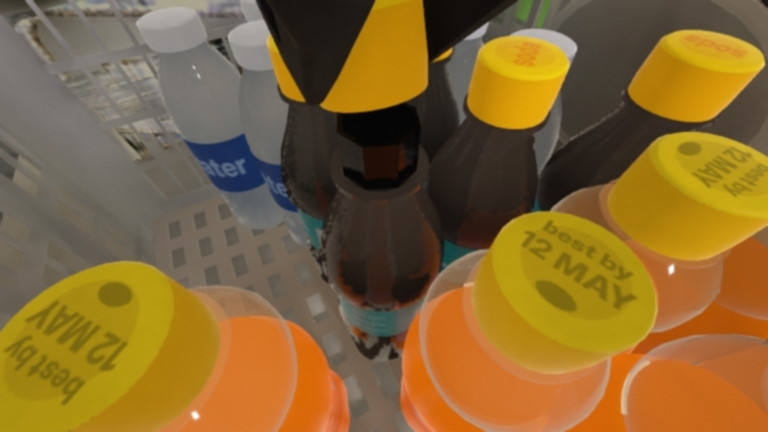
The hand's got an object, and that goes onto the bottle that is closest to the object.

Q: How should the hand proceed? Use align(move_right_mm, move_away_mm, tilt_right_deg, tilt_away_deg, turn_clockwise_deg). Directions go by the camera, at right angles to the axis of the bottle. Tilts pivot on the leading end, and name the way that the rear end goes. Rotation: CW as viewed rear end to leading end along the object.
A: align(0.9, -3.2, 8, -13, 0)
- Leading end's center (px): [372, 90]
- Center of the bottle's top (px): [377, 119]
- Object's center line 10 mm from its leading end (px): [364, 46]
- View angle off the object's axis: 74°
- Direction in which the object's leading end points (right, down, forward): [0.16, 0.76, 0.63]
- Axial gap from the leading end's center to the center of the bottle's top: 6 mm
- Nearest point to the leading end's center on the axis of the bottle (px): [376, 97]
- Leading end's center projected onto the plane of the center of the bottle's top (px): [373, 112]
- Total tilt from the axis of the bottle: 15°
